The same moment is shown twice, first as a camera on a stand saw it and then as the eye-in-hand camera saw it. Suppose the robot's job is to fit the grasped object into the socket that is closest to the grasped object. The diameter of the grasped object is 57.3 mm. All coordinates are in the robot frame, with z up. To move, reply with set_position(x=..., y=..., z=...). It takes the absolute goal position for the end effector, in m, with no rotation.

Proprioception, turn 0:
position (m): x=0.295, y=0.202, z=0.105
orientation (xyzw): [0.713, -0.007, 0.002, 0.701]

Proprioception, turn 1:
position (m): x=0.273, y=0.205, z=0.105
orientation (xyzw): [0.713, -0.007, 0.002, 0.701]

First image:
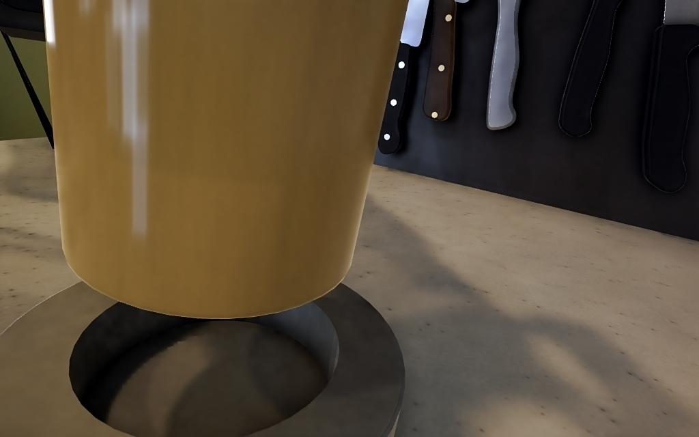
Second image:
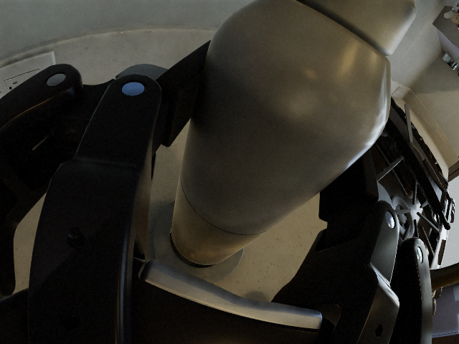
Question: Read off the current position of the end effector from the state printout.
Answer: x=0.273, y=0.205, z=0.105
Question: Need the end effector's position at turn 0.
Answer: x=0.295, y=0.202, z=0.105
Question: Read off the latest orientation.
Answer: [0.713, -0.007, 0.002, 0.701]
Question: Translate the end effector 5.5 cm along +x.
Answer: set_position(x=0.328, y=0.205, z=0.105)
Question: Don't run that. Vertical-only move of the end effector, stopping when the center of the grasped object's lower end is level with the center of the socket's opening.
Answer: set_position(x=0.273, y=0.205, z=0.080)
